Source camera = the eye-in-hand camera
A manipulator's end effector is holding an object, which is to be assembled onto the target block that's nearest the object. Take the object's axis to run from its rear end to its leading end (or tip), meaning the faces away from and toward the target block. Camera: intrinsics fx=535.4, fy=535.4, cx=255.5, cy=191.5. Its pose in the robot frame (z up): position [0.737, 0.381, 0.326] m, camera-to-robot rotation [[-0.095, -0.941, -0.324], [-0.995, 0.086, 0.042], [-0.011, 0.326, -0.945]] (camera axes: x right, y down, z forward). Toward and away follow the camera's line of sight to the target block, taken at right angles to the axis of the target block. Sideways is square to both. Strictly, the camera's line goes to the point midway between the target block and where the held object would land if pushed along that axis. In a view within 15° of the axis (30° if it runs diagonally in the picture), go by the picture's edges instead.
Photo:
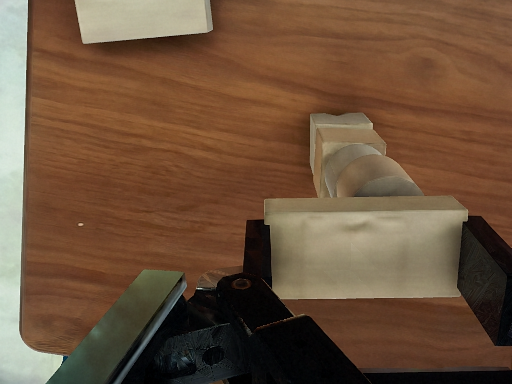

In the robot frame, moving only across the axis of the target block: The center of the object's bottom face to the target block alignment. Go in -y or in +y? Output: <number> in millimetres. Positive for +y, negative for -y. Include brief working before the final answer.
Move right ≈ 12.7 mm, along [0.39, -0.92, 0.00]
Move away from the camera ≈ 4.1 mm, along [-0.92, -0.39, 0.00]
y: 12.7 × -0.92 + 4.1 × -0.39 = -13.3 mm
Final answer: -13.3

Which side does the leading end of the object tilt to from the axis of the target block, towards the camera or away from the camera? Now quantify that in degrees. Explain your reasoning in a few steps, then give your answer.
If it were straight, the object would be seen about 26° from end-on
It's seen about 23° from end-on
Its rear end leans 26 - 23 = 3° towards the camera, so its leading end points away from the camera
Final answer: Away, 3 deg

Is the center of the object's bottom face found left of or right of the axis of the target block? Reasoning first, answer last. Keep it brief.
Leading end at (356,238), target block at (387,215)
Gap along the axis ≈ 14.1 mm
Pushed straight on, it lands at (349,221)
Its miss has a component of 36.6 px left
Scale that way ≈ 2.88 px/mm
Offset = 36.6 / 2.88 = 12.7 mm
Final answer: Left

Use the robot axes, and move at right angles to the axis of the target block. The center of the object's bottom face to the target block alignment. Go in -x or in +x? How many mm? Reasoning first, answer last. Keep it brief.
Move right ≈ 12.7 mm, along [0.39, -0.92, 0.00]
Move away from the camera ≈ 4.1 mm, along [-0.92, -0.39, 0.00]
x: 12.7 × 0.39 + 4.1 × -0.92 = 1.2 mm
Final answer: +x, 1.2 mm

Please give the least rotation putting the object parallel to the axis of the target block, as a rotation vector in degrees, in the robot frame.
[0, -3, 0]

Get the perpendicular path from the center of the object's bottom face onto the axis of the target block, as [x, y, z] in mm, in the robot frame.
[1.1, -13.3, 0.0]

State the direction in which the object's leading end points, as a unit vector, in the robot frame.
[-0.06, 0.00, -1.00]
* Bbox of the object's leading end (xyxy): [264, 194, 452, 279]
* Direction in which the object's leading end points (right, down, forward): [0.02, -0.27, 0.96]
